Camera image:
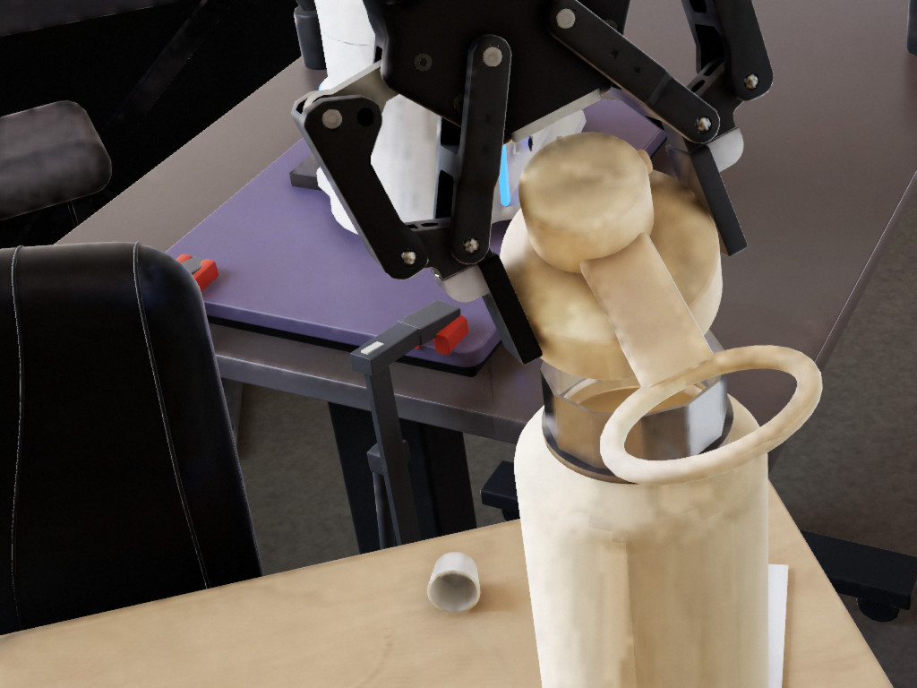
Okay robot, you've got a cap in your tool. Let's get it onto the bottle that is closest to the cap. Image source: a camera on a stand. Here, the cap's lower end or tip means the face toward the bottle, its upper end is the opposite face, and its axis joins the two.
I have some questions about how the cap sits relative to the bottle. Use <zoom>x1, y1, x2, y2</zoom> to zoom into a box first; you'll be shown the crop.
<zoom>350, 90, 840, 580</zoom>
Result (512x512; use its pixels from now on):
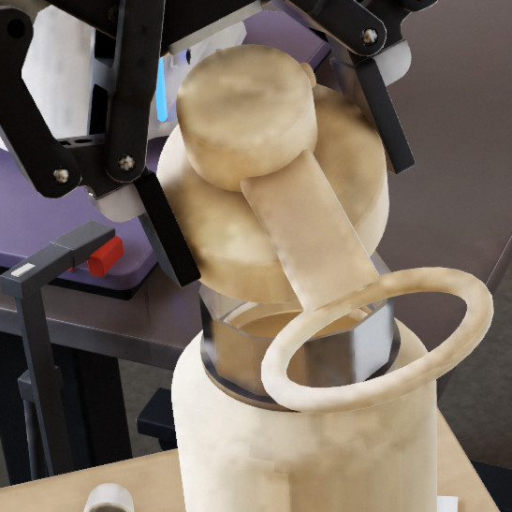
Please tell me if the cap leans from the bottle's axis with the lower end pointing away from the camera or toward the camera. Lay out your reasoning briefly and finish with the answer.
If it were straight, the cap would be seen about 58° from end-on
It's seen about 34° from end-on
Its upper end leans 58 - 34 = 24° toward the camera, so its lower end points away from the camera
=> Away
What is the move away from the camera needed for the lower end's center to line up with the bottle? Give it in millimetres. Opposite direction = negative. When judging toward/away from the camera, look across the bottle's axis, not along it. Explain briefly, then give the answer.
Lower end at (277, 209), bottle at (294, 283)
Gap along the axis ≈ 30.3 mm
Pushed straight on, it lands at (282, 287)
Its miss has a component of 2.4 px toward the camera
Scale that way ≈ 1.76 px/mm
Offset = 2.4 / 1.76 = 1.4 mm
=> 1.4
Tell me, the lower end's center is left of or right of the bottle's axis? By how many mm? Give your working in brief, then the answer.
Lower end at (277, 209), bottle at (294, 283)
Gap along the axis ≈ 30.3 mm
Pushed straight on, it lands at (282, 287)
Its miss has a component of 12.4 px left
Scale that way ≈ 3.06 px/mm
Offset = 12.4 / 3.06 = 4.1 mm
=> Left, 4.1 mm
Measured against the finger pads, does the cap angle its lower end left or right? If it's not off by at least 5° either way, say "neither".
neither
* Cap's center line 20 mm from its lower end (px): (270, 173)
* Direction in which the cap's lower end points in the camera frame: [0.19, 0.52, 0.83]
